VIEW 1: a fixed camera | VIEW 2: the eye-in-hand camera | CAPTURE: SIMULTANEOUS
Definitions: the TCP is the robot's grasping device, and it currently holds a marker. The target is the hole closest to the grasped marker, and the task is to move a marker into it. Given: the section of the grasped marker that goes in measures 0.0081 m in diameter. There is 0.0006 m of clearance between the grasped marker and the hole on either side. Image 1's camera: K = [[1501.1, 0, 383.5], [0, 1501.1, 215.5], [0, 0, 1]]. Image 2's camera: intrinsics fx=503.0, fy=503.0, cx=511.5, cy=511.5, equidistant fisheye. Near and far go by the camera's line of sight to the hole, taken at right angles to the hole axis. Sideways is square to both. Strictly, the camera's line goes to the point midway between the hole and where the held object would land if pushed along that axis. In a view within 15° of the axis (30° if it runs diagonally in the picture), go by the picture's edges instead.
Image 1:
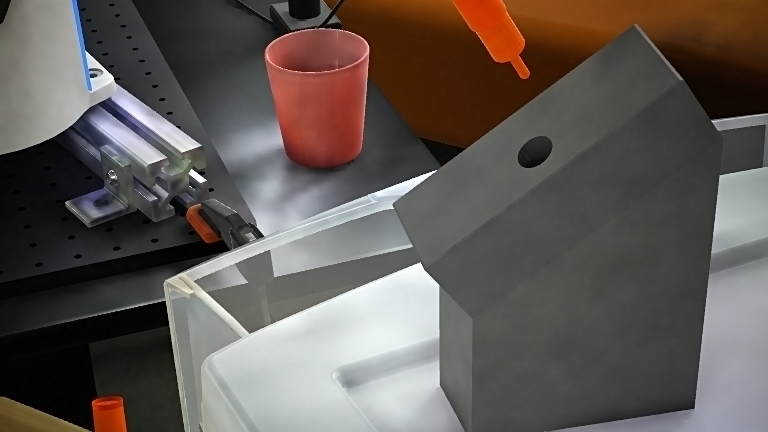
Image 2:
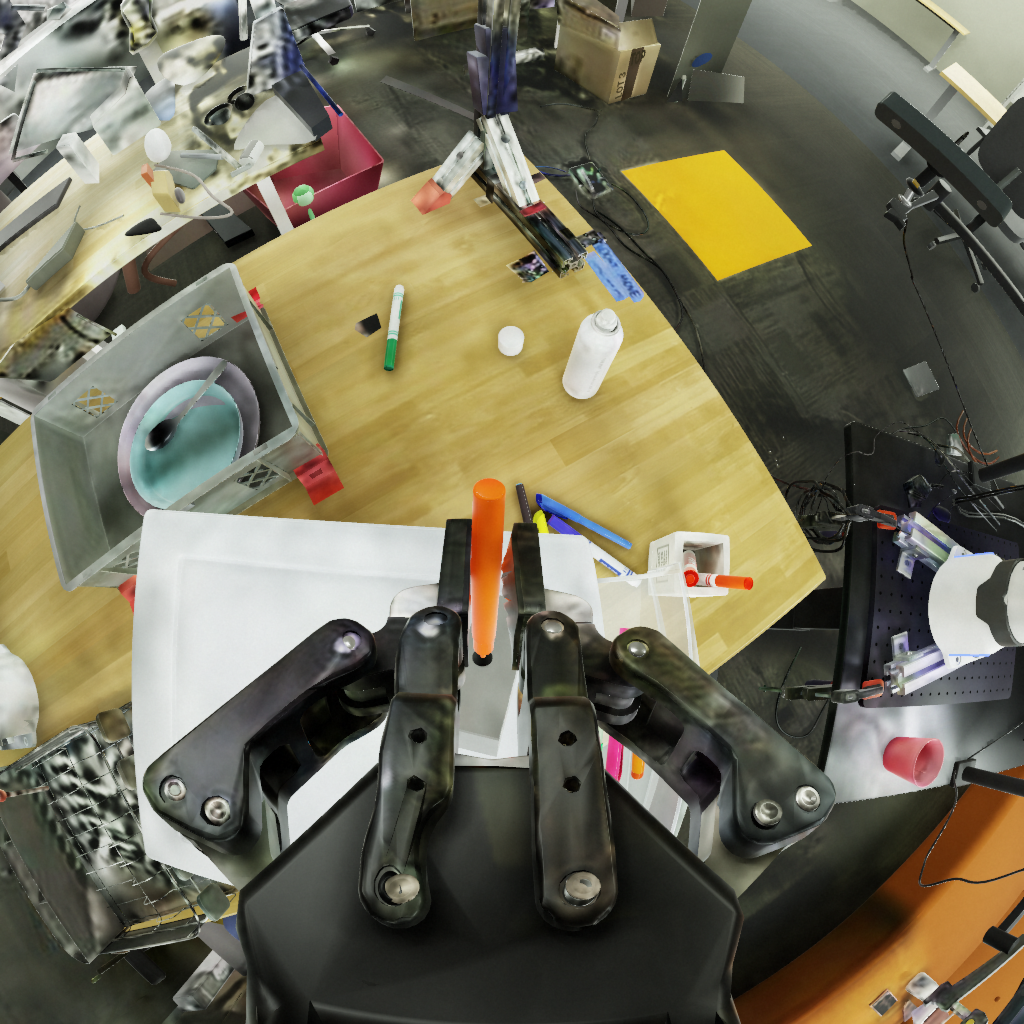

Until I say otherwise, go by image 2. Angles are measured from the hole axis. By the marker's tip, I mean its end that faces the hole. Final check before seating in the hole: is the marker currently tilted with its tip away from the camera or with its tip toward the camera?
It is tilted with its tip 4° away from the camera.
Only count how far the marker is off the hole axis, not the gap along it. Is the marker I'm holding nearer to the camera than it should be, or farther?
It's nearer than it should be.
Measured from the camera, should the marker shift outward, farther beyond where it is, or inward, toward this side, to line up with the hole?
Outward
